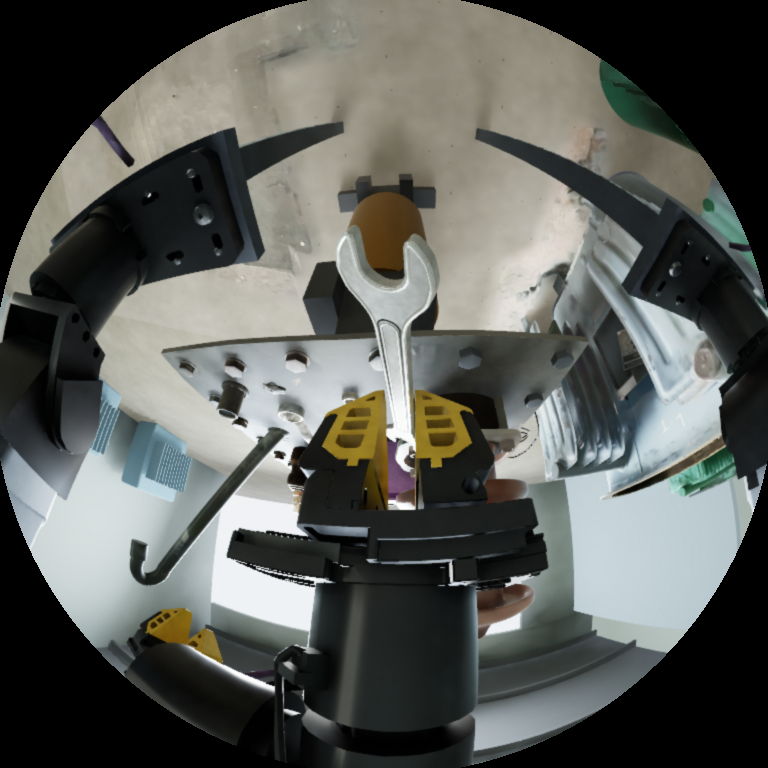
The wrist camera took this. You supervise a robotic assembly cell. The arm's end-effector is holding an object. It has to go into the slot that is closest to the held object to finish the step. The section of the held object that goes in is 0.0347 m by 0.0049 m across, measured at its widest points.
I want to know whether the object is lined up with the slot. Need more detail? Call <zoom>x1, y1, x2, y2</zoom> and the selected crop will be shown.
<zoom>280, 330, 490, 540</zoom>
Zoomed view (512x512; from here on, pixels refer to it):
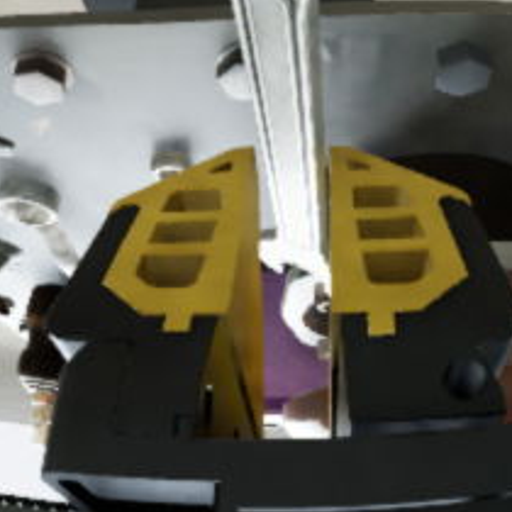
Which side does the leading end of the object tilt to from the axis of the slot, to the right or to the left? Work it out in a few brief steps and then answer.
Leading end at [306, 278]
50 mm back along its center line: [300, 223]
If it were straight, that would be at [305, 213]
The difference has a component of 5.4 px to the left
At about 3.75 px/mm, that's 5.4 / 3.75 = 1.4 mm
Its back end leans asin(1.4 / 50) = 2° that way, so its leading end points to the right
Final answer: right
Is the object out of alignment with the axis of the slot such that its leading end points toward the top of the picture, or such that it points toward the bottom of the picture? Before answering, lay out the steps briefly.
Leading end at [306, 278]
50 mm back along its center line: [300, 223]
If it were straight, that would be at [305, 213]
The difference has a component of 10.2 px toward the bottom of the picture
At about 3.38 px/mm, that's 10.2 / 3.38 = 3.0 mm
Its back end leans asin(3.0 / 50) = 3° that way, so its leading end points toward the top of the picture
Final answer: up
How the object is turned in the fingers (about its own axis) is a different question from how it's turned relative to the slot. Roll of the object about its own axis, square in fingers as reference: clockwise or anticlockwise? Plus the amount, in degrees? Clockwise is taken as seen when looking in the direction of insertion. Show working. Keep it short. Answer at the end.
Across its leading end, its midline runs from [274, 263] to [339, 293]
Square in the fingers, that would run from [270, 279] to [342, 277]
So it's rolled about 27° clockwise
Final answer: clockwise, 27°
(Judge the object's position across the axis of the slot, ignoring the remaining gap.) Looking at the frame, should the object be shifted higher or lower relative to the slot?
Lower
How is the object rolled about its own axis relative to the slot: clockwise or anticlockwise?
clockwise
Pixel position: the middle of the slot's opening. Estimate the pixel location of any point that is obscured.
[293, 403]
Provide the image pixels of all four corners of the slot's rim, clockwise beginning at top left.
[259, 397], [328, 397], [328, 409], [258, 409]
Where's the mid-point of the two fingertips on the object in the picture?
[293, 168]
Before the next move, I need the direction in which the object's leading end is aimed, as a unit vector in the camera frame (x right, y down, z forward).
[0.11, 0.49, 0.86]
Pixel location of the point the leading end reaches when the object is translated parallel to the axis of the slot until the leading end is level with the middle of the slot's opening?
[307, 368]
